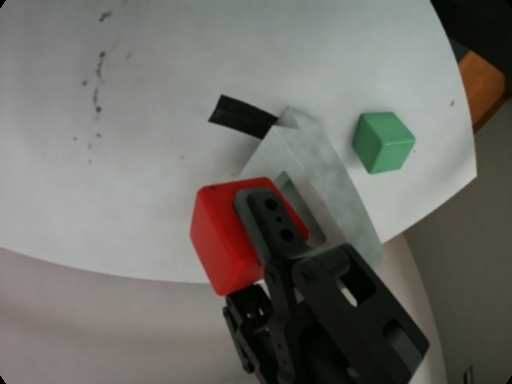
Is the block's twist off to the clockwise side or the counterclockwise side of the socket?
counterclockwise
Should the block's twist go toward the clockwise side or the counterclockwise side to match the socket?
clockwise
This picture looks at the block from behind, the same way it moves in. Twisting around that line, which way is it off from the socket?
Counterclockwise.
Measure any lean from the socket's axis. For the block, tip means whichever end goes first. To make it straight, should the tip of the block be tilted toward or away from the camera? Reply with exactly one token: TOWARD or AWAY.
AWAY
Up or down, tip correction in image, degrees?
Down 2°
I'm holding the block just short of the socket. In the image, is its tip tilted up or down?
Up
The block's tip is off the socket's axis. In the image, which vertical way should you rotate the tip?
Down
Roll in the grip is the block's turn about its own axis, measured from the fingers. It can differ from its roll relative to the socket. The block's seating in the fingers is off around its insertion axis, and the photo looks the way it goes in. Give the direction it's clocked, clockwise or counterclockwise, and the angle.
counterclockwise, 7°
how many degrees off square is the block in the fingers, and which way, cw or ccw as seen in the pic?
7° ccw
